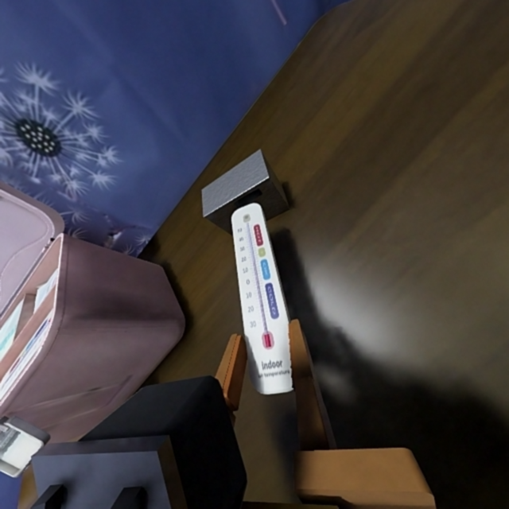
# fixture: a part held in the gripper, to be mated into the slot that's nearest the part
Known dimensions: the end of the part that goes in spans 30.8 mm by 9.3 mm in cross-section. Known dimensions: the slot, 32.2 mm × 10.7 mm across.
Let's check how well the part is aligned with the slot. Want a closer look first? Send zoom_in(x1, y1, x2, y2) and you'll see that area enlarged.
zoom_in(150, 150, 340, 340)
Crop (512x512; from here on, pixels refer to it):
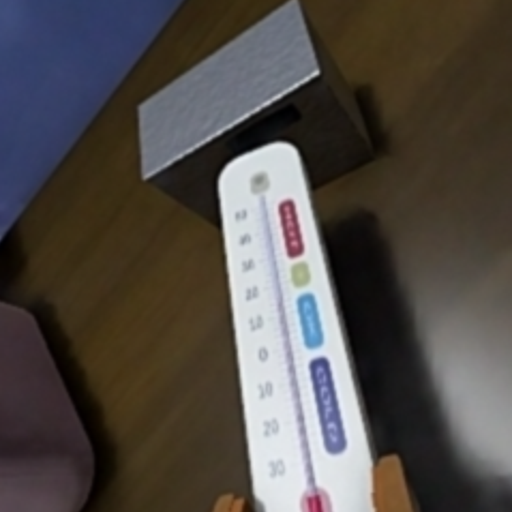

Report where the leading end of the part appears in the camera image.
[258, 157]

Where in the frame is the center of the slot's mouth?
[262, 130]

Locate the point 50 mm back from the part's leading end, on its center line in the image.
[279, 272]

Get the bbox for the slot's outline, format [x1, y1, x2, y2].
[225, 104, 301, 154]

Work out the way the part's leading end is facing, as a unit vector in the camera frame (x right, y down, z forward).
[-0.15, -0.85, 0.51]

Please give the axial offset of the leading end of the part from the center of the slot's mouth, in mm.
19.4 mm

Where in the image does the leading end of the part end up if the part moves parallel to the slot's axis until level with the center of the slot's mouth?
[250, 118]

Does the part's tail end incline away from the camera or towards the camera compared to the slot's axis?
Towards

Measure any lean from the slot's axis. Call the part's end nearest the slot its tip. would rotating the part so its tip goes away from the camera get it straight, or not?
no

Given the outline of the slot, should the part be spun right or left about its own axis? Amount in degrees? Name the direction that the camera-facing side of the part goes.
Left, 10 degrees

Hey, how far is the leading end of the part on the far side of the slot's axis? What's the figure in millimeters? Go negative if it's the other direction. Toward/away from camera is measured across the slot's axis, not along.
-7.0

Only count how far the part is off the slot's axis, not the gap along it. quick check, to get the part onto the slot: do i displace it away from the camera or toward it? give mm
away from the camera, 7.0 mm

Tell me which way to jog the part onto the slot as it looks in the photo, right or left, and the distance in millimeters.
Right, 3.7 millimeters

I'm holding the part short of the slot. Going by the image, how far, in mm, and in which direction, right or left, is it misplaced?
3.7 mm, left
